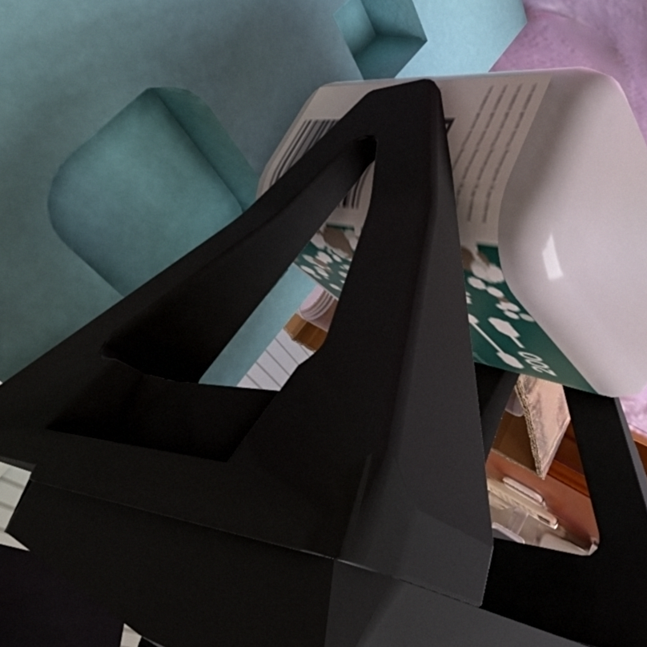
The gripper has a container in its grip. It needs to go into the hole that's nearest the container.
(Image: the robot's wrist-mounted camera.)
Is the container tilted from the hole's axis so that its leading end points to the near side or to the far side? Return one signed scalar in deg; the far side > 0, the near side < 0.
5

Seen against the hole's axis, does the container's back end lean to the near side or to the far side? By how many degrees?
near side, 5 deg

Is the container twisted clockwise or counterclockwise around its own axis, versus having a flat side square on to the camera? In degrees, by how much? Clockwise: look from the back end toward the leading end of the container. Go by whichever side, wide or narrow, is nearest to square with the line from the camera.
clockwise, 29 deg

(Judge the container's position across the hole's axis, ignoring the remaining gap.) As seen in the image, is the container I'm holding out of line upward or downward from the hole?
upward

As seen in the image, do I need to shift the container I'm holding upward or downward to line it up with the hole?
downward

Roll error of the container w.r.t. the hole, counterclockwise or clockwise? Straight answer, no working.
counterclockwise

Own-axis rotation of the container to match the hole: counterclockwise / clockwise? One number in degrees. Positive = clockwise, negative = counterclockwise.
9

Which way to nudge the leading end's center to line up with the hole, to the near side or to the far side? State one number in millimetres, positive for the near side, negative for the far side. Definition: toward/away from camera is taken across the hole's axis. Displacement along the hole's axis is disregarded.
20.1

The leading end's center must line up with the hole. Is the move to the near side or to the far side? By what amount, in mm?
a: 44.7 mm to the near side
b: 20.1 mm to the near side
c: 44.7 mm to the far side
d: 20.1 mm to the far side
b

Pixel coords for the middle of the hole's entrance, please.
[191, 228]

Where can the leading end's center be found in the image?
[372, 218]

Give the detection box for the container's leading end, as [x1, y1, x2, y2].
[256, 83, 455, 337]

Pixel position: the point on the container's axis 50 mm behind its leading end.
[569, 241]

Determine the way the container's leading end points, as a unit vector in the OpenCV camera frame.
[-0.79, -0.06, 0.62]

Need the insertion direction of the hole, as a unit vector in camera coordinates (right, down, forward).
[-0.79, -0.21, 0.58]

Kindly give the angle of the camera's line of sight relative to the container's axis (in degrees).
47 deg

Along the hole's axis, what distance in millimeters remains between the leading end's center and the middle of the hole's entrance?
33.2 mm

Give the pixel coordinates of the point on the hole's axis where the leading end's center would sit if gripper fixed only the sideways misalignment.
[285, 267]

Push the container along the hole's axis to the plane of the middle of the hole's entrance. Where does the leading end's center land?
[278, 188]

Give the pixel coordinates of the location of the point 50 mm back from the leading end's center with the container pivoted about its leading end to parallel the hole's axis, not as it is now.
[568, 280]
